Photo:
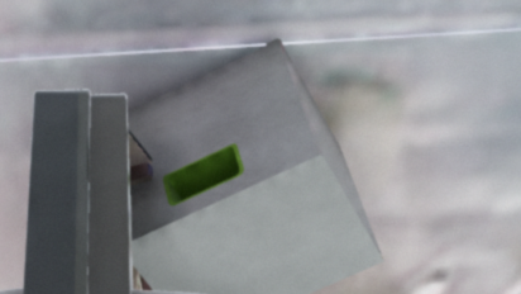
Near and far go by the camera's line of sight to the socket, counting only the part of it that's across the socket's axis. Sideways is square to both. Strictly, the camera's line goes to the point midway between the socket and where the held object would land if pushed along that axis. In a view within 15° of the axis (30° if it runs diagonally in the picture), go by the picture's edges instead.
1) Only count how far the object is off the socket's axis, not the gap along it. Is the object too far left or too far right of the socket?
left

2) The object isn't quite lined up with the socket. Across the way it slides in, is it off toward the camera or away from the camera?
away

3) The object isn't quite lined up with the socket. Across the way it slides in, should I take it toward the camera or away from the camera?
toward

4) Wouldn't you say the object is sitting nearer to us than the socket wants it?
No

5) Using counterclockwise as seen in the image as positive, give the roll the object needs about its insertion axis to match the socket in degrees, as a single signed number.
13

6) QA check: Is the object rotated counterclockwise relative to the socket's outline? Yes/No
No

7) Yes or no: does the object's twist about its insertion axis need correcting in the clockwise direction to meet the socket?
No

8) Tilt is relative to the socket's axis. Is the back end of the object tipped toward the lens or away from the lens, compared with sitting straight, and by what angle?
Toward the lens, 8°

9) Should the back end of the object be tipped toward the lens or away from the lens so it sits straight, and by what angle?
Away from the lens, 8°
